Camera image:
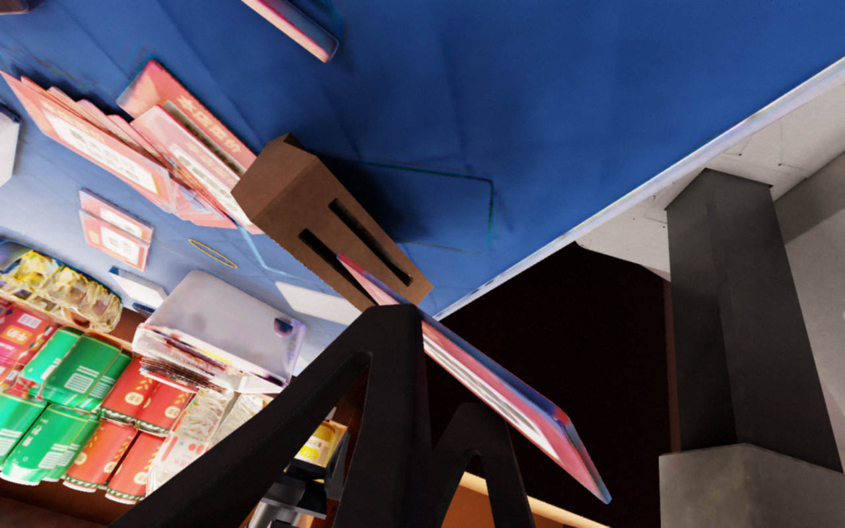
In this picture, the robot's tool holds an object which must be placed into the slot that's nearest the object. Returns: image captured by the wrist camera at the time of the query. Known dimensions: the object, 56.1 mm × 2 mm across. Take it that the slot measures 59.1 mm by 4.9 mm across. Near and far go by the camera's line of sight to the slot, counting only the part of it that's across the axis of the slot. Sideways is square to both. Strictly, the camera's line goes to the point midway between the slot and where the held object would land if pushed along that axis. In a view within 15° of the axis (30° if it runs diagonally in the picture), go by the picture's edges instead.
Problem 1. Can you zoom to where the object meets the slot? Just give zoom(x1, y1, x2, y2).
zoom(170, 108, 590, 528)
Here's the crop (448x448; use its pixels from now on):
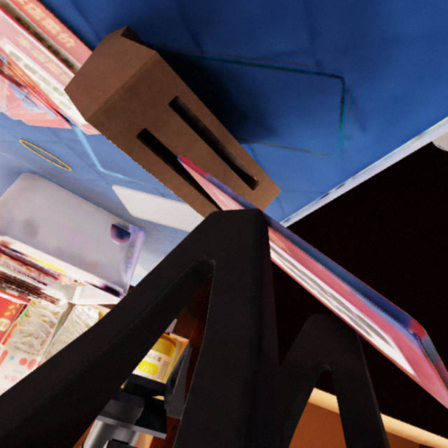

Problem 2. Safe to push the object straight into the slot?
Not yet. Swing the object's rear end 3° down in the image, pivoting on its leading end. Roll it 5° counterclockwise, as seen from its rear end. Then push it straight in.

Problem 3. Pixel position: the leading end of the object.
[223, 206]

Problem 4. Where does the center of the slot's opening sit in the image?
[191, 177]

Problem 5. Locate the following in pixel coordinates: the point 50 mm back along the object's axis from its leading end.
[316, 280]

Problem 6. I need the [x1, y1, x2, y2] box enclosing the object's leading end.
[175, 153, 260, 247]

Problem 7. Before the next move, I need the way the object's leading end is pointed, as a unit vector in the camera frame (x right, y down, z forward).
[-0.58, -0.32, 0.75]

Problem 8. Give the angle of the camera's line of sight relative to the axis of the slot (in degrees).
33°

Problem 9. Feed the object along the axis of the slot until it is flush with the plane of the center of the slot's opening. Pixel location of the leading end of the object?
[192, 176]

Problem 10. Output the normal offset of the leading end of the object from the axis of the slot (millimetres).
1 mm
